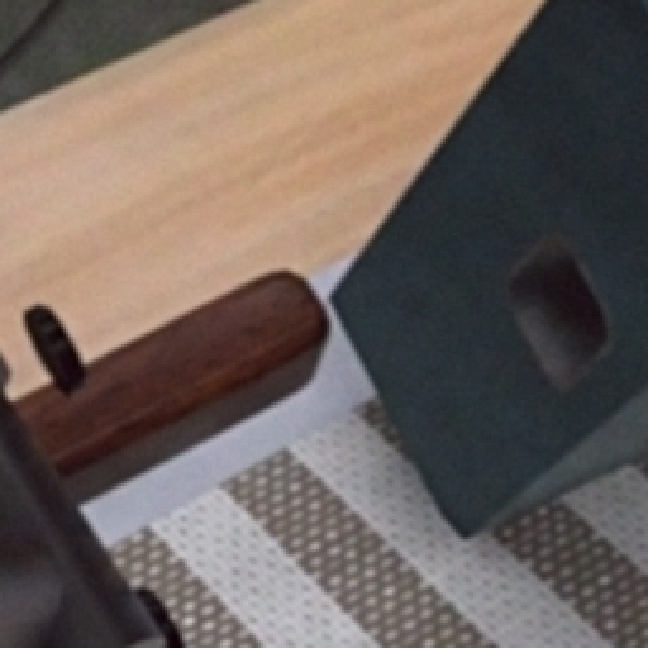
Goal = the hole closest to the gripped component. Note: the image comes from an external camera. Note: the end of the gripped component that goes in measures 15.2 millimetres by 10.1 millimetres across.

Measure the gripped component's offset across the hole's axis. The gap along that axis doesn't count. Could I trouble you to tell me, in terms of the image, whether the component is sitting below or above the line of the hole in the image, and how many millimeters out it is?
Above, 9.6 mm
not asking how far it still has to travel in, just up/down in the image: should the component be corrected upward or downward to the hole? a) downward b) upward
a
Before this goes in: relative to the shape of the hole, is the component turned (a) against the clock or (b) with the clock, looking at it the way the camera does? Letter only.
a
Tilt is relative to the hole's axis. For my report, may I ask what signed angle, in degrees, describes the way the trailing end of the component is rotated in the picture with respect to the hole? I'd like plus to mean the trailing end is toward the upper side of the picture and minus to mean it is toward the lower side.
-4°
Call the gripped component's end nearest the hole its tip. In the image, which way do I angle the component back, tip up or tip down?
Tip down
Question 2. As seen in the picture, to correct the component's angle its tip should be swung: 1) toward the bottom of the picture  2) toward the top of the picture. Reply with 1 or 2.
1
